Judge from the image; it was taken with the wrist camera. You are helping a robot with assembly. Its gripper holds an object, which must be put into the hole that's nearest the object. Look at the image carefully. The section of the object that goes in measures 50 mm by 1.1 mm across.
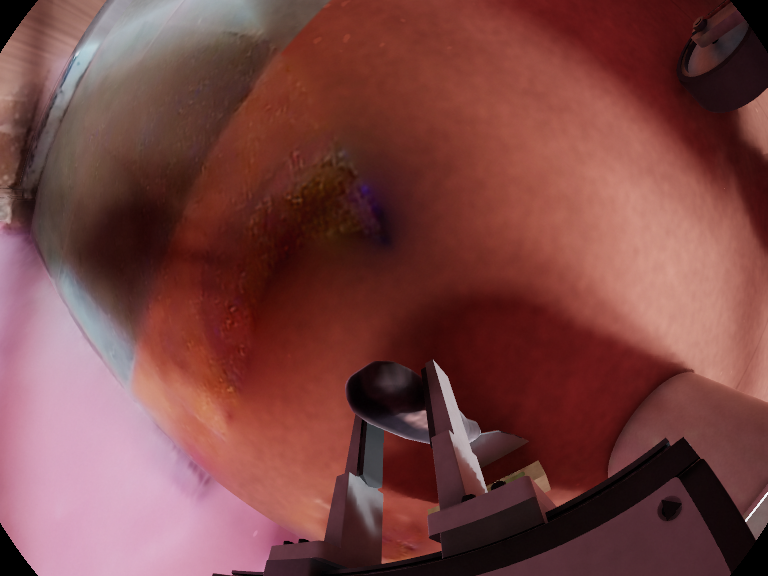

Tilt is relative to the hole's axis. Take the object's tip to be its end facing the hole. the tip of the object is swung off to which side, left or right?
right

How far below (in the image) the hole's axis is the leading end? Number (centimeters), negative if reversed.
-2.05

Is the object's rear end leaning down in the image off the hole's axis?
yes

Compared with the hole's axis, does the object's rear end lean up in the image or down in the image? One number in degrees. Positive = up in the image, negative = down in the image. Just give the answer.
-17

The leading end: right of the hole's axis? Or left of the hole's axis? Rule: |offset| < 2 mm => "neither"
right

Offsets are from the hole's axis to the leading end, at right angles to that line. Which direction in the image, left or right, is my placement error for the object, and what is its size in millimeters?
Right, 15.5 mm
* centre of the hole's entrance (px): [497, 486]
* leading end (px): [504, 455]
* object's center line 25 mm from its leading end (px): [495, 451]
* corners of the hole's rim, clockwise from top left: [468, 496], [523, 470], [525, 474], [469, 500]
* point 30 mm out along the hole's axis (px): [487, 473]
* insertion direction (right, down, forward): [0.50, 0.79, 0.36]
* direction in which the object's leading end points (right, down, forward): [0.59, 0.57, 0.58]
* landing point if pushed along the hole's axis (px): [507, 461]
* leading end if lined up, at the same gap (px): [492, 480]
